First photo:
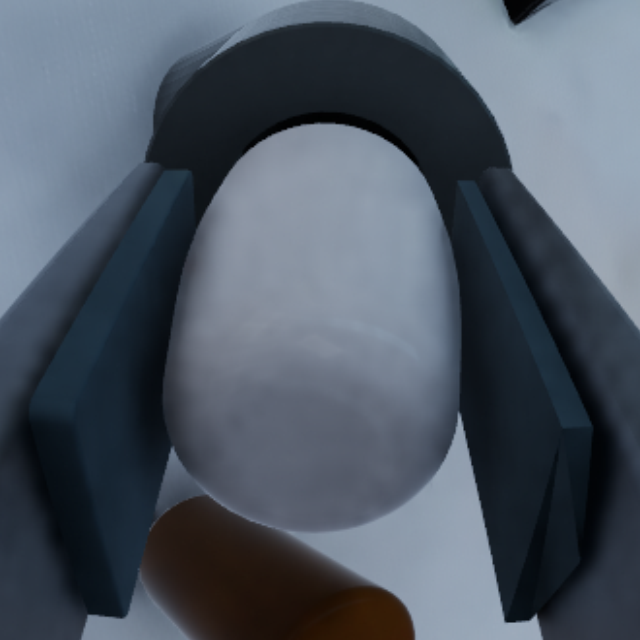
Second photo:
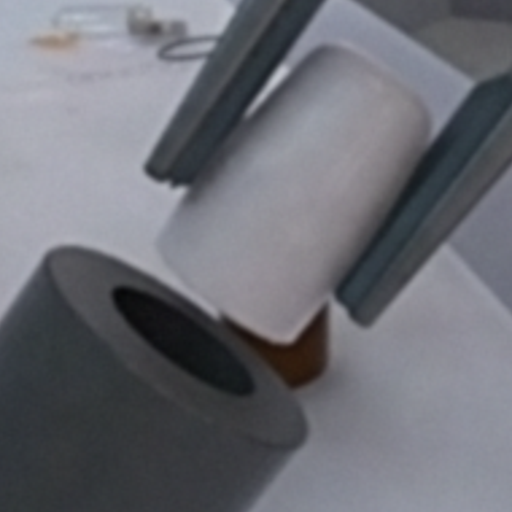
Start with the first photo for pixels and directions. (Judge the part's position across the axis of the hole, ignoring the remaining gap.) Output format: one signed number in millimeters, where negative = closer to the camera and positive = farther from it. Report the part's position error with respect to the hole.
-2
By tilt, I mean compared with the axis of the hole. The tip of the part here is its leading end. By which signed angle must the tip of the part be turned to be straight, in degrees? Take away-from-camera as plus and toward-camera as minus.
-1.6°
